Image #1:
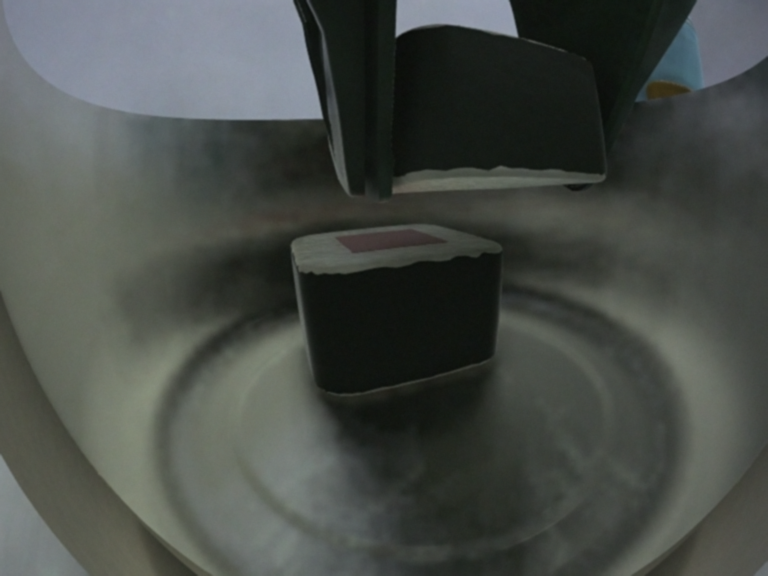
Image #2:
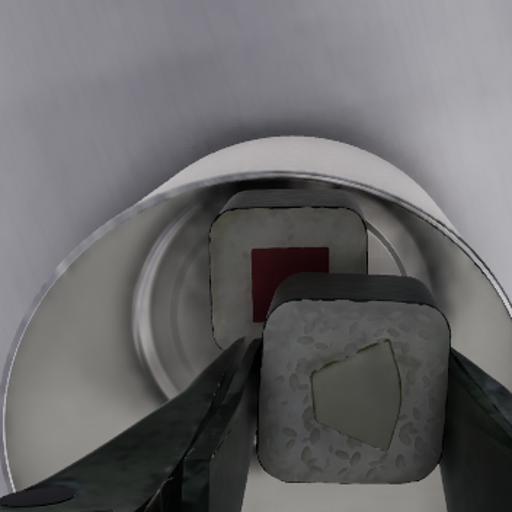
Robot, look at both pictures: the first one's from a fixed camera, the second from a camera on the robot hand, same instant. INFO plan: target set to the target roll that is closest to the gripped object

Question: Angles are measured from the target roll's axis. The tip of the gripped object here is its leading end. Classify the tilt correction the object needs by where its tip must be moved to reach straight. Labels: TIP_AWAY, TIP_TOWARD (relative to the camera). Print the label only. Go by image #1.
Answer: TIP_AWAY
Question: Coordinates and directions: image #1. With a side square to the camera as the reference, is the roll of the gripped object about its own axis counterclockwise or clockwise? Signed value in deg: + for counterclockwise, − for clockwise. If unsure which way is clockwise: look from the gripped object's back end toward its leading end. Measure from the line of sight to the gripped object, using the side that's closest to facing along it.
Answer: 30
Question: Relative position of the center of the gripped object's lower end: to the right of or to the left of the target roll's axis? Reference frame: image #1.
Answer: Right
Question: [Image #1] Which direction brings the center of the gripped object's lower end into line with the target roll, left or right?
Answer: Left
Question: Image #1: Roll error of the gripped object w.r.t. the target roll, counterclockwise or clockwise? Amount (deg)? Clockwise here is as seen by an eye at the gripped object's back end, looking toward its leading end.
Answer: 4° clockwise
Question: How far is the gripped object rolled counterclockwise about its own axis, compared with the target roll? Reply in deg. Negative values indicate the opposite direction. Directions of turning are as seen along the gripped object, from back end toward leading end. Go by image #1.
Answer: -4
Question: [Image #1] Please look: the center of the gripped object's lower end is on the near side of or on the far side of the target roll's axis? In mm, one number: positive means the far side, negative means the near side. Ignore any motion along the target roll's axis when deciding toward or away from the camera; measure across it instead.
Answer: -5.7
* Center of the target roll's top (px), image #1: (384, 238)
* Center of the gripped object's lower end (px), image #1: (480, 185)
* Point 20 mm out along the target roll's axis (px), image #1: (380, 150)
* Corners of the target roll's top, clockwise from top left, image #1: (287, 236), (428, 221), (520, 246), (297, 274)
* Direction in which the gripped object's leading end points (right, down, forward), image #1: [0.09, 0.97, 0.23]
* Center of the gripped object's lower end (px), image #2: (351, 351)
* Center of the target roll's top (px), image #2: (289, 284)
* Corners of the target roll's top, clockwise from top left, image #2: (205, 208), (368, 206), (367, 354), (211, 361)
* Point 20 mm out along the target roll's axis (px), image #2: (283, 314)
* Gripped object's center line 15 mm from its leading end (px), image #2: (353, 377)
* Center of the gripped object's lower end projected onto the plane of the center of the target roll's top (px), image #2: (349, 331)
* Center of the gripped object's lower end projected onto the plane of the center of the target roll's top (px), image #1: (480, 242)
